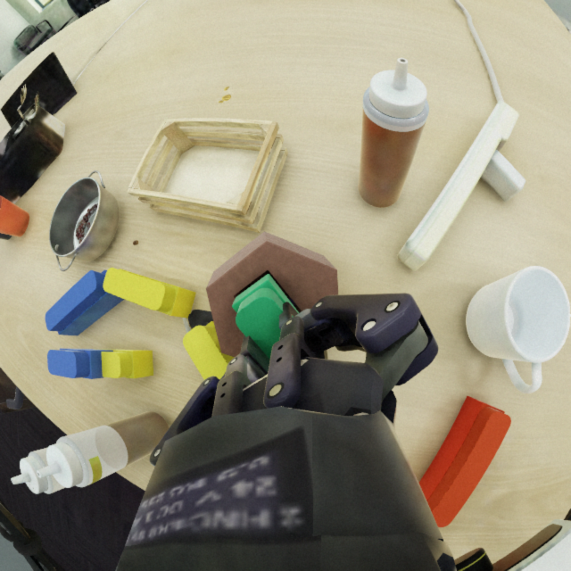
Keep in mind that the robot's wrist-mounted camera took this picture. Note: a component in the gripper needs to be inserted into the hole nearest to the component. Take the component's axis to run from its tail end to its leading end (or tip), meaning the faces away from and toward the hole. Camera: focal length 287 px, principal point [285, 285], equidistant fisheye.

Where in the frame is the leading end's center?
[277, 318]
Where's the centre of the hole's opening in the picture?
[276, 314]
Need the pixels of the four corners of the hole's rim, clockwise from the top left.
[233, 296], [267, 269], [317, 330], [284, 352]
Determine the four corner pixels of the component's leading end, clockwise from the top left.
[234, 298], [268, 273], [317, 337], [285, 358]
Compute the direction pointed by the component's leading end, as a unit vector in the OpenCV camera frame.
[-0.04, -0.26, 0.97]
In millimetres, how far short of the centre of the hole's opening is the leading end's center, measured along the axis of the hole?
9 mm
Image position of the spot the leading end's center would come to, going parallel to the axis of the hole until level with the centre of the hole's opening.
[276, 313]
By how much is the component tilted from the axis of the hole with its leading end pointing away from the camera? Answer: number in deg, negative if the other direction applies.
5.3
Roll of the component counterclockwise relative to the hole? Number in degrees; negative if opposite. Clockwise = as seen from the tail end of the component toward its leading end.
-0.9
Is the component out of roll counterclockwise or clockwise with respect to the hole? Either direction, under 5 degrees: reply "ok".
ok
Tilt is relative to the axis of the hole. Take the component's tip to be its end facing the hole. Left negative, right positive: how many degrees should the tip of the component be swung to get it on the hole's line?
-3.1°
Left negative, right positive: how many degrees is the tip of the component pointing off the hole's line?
3.1°
